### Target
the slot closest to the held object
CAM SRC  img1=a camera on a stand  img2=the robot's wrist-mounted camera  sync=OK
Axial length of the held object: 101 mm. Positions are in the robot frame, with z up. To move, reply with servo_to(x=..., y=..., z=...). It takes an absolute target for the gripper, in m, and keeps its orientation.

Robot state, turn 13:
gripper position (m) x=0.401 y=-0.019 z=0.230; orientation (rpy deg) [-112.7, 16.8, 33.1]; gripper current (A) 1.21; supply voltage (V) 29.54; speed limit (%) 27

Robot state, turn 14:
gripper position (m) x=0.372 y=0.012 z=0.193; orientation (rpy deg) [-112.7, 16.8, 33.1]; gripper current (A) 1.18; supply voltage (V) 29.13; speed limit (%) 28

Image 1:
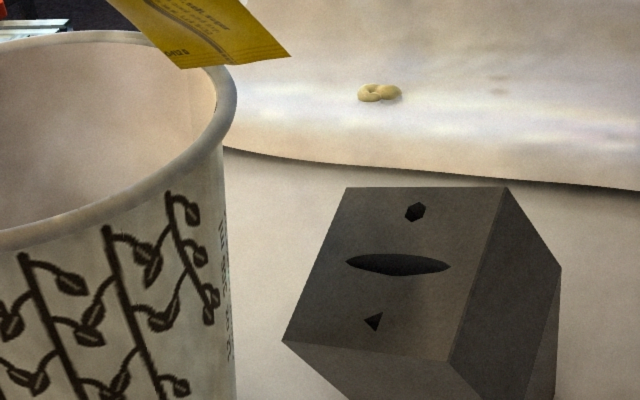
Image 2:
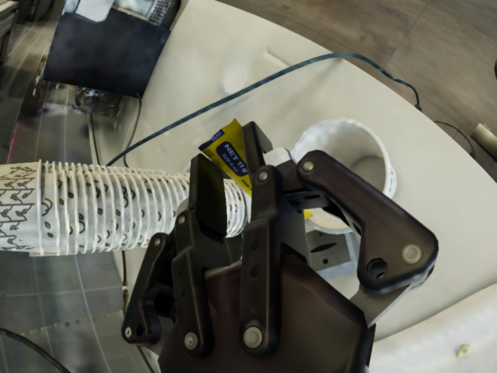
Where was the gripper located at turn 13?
x=0.401 y=-0.019 z=0.230
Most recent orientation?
[-112.7, 16.8, 33.1]
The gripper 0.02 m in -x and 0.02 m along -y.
servo_to(x=0.352, y=-0.008, z=0.193)
